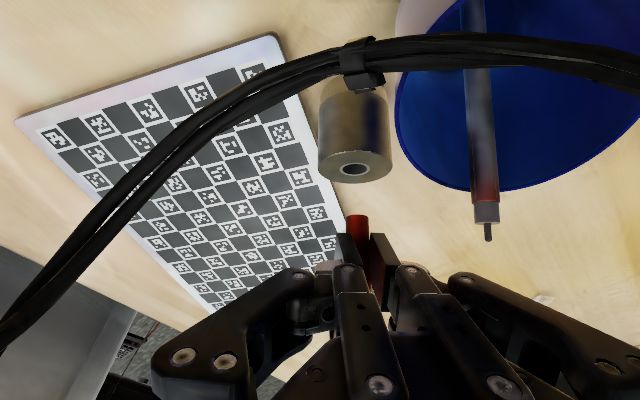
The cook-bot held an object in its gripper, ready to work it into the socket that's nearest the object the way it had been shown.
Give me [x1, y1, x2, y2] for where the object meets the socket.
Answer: [280, 120, 450, 290]
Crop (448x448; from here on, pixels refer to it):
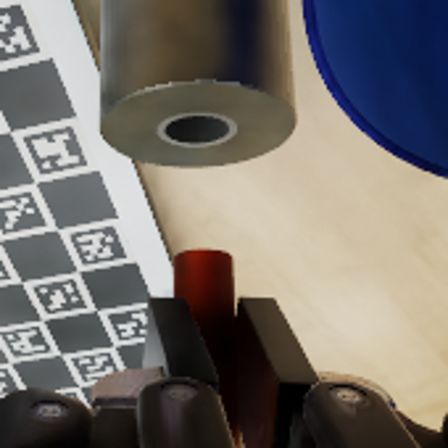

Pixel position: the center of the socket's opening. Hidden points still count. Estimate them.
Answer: [197, 130]

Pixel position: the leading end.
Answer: [202, 256]

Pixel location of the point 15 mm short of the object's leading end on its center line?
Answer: [204, 330]

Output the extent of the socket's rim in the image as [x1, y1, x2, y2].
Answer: [164, 115, 229, 143]

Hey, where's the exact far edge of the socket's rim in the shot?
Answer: [197, 143]

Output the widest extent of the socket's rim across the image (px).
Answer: 65 px

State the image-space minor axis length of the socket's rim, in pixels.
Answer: 28 px

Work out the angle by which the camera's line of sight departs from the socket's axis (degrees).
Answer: 64.6°

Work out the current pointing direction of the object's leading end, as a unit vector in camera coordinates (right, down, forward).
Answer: [0.01, -0.94, 0.33]

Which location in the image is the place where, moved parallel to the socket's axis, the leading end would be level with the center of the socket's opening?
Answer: [199, 120]

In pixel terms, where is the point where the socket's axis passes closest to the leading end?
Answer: [200, 263]

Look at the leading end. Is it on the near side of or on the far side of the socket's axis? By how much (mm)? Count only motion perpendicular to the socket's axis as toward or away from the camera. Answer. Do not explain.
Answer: Near side, 4.8 mm

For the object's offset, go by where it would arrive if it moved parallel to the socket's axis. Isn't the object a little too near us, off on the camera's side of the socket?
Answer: Yes

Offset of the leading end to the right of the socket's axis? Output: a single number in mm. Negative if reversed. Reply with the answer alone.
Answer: 0.5

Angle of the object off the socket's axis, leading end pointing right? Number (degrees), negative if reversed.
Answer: 0.1

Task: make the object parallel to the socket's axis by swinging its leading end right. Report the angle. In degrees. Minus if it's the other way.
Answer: -0.1

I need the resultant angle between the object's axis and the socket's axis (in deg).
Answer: 1.0°

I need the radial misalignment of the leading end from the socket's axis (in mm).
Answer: 4.9 mm
